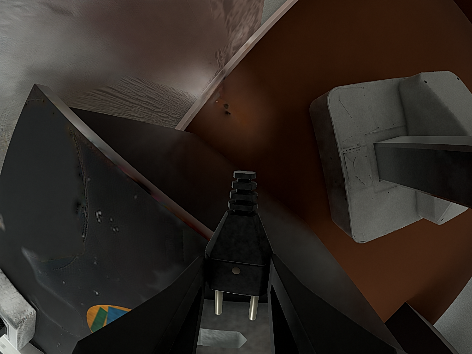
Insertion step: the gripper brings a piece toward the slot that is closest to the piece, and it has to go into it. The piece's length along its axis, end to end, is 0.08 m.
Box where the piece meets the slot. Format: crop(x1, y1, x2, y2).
crop(90, 94, 350, 354)
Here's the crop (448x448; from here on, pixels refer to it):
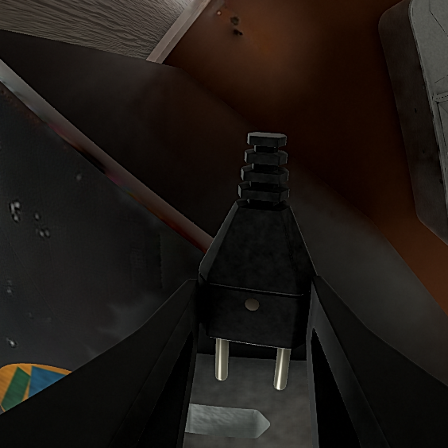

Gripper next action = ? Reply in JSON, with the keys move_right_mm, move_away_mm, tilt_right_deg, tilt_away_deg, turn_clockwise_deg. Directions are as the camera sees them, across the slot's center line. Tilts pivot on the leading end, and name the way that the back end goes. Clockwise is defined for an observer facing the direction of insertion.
{"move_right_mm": -8.9, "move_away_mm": 2.5, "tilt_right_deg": 1, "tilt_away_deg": 0, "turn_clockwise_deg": 0}

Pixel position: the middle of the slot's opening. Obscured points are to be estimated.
[220, 421]

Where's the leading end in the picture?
[250, 384]

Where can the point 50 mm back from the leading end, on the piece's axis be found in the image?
[260, 245]

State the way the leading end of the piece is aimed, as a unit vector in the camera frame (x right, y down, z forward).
[-0.06, 0.99, 0.13]

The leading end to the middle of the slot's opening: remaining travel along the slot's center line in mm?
22.1 mm

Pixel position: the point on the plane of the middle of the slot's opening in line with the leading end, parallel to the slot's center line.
[245, 427]

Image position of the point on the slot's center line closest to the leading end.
[222, 377]

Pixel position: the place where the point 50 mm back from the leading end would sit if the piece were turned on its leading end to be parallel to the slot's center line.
[262, 245]
